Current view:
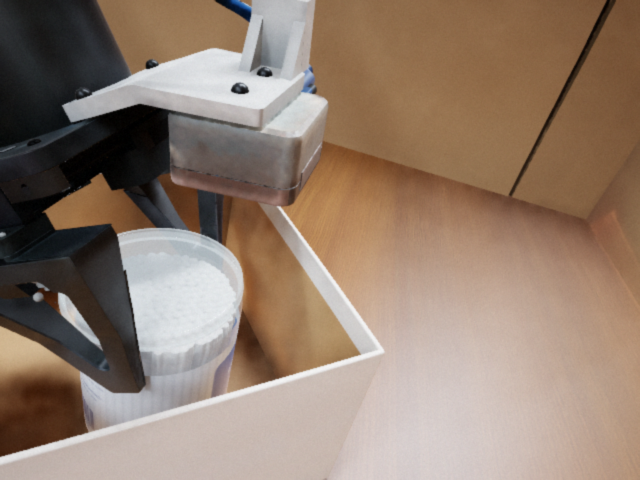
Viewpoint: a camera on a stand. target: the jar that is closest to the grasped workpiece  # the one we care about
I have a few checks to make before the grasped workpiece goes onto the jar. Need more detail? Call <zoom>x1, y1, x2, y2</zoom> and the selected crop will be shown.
<zoom>0, 130, 340, 470</zoom>
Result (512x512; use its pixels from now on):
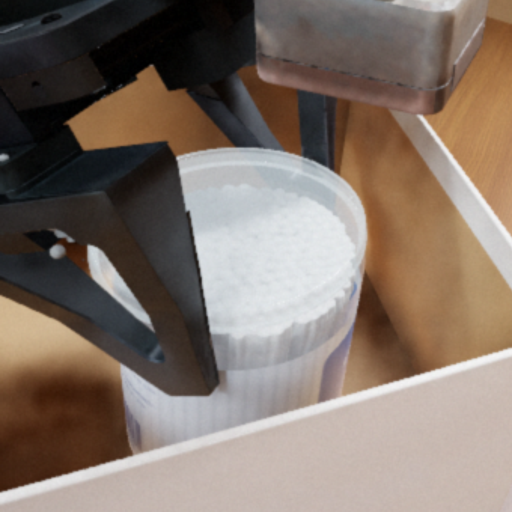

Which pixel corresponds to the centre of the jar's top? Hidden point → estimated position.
(245, 251)

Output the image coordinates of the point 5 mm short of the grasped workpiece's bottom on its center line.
(235, 222)

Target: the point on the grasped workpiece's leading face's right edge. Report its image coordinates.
(365, 229)

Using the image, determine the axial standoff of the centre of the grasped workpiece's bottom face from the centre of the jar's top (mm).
5.7

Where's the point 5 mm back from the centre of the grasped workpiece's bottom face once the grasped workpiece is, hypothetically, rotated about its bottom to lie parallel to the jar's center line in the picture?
(236, 222)

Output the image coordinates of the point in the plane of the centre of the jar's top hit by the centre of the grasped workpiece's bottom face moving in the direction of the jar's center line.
(235, 248)

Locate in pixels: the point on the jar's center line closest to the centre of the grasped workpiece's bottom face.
(246, 237)

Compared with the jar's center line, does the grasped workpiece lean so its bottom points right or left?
Right

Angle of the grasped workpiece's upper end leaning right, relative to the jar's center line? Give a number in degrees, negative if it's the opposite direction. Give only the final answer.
-4

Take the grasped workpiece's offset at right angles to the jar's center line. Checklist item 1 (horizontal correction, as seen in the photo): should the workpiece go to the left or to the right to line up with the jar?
Right

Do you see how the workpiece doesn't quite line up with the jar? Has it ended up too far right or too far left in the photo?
It's ended up too far left.
